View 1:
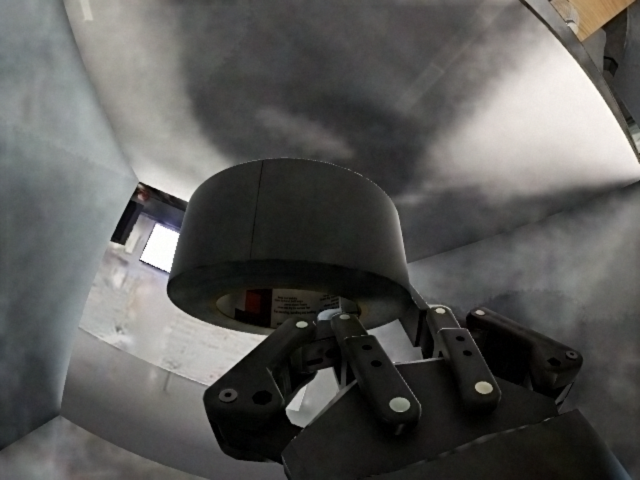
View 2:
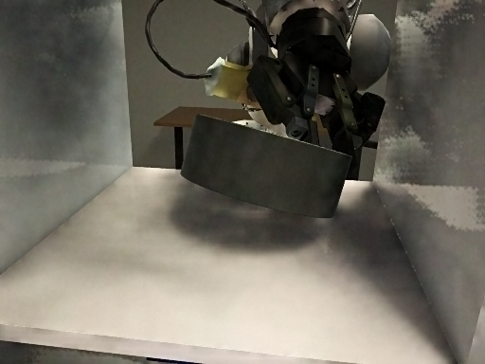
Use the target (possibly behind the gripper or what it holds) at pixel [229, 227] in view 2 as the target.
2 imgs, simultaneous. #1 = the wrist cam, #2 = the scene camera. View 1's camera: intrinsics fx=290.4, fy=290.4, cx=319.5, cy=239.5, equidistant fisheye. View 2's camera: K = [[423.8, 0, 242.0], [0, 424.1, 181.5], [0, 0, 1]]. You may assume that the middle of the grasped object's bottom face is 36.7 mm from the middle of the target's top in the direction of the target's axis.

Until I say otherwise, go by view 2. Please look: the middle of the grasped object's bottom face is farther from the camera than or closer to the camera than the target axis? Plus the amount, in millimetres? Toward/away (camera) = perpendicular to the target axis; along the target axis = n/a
closer, 11.5 mm
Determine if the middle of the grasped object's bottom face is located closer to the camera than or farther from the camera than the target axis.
closer
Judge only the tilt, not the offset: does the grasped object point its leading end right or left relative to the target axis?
left
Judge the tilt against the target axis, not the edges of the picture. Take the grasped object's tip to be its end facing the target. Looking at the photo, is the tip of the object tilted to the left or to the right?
To the left.
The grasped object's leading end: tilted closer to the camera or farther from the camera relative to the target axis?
closer
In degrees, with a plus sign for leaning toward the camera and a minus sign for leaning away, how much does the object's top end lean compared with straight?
-13.8°
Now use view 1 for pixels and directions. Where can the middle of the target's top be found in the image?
[279, 164]
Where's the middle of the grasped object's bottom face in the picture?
[291, 235]
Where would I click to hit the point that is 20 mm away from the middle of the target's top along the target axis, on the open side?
[267, 191]
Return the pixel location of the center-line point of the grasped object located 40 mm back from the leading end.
[288, 298]
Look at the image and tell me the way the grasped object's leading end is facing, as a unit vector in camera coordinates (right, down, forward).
[0.00, -0.86, 0.51]
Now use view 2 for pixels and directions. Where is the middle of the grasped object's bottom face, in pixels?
[256, 193]
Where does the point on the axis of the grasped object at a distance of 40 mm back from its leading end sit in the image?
[270, 145]
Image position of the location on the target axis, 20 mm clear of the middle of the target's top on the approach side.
[229, 205]
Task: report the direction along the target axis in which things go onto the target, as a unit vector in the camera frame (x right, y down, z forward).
[-0.02, 0.94, 0.34]
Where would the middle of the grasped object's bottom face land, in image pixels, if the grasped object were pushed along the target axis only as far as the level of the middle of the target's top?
[255, 233]
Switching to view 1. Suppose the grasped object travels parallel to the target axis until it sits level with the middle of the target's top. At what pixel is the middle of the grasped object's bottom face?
[309, 185]
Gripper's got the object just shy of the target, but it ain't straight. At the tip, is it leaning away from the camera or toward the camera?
Away
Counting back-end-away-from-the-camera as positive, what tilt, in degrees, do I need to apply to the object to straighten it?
14.6 degrees
